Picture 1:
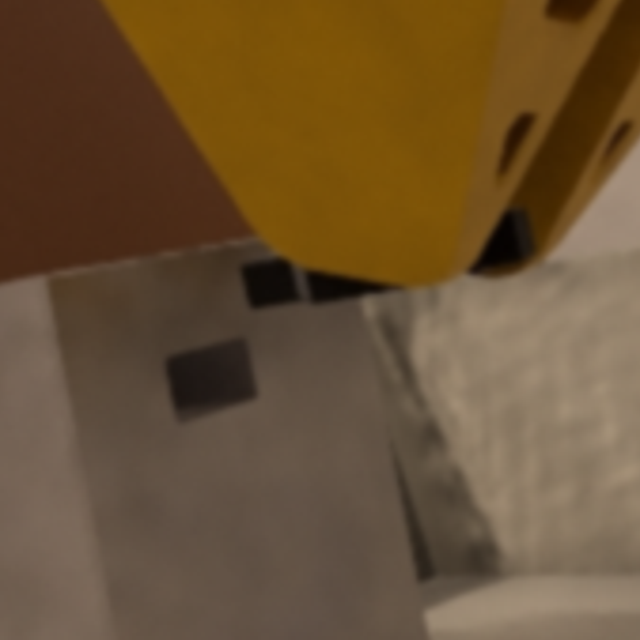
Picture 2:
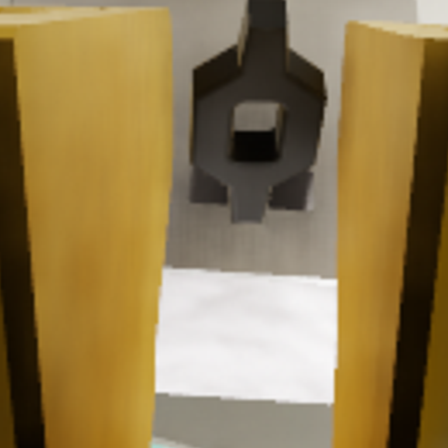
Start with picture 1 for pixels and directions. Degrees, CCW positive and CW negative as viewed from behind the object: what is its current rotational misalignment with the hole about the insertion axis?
4°
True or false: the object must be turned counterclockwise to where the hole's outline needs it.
False
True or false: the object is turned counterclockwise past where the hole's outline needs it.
True
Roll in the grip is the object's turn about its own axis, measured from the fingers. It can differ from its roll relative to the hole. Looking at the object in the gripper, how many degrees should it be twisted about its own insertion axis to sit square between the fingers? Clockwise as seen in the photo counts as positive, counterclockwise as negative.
5°
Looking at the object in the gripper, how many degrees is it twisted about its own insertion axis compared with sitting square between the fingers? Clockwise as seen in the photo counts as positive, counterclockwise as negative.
-5°
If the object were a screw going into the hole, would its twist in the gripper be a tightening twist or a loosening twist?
It would be a loosening twist of 5 degrees.
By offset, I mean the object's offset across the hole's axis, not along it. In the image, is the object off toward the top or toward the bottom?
Top
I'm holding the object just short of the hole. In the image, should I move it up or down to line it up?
down
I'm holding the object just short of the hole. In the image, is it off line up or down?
up
